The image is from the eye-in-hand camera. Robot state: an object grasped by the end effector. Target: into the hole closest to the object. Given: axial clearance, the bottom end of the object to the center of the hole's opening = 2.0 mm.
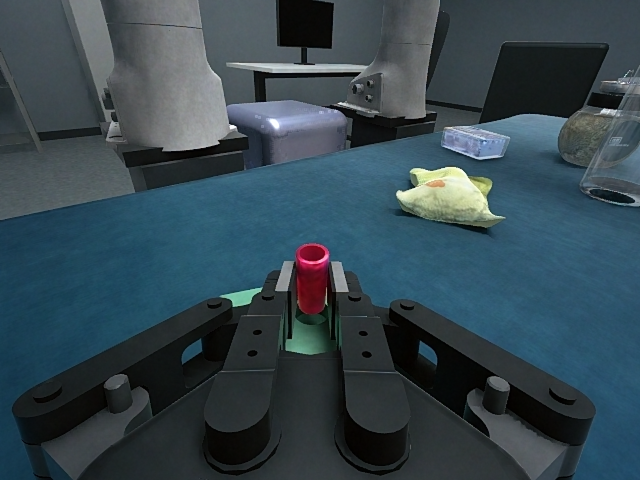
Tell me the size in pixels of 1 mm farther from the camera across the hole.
1.3
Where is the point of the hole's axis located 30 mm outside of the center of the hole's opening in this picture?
(313, 266)
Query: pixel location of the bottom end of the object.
(311, 304)
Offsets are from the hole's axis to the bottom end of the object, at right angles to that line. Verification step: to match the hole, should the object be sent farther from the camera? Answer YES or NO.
NO
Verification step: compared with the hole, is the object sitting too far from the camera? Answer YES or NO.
YES
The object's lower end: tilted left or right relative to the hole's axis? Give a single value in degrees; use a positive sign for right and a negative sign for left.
1
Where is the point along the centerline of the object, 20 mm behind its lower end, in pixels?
(312, 277)
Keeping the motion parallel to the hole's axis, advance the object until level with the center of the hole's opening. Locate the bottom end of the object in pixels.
(311, 307)
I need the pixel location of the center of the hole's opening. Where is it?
(311, 311)
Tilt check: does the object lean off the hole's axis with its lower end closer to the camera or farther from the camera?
farther
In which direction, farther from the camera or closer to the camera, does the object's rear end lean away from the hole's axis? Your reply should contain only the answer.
closer
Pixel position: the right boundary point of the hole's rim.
(329, 311)
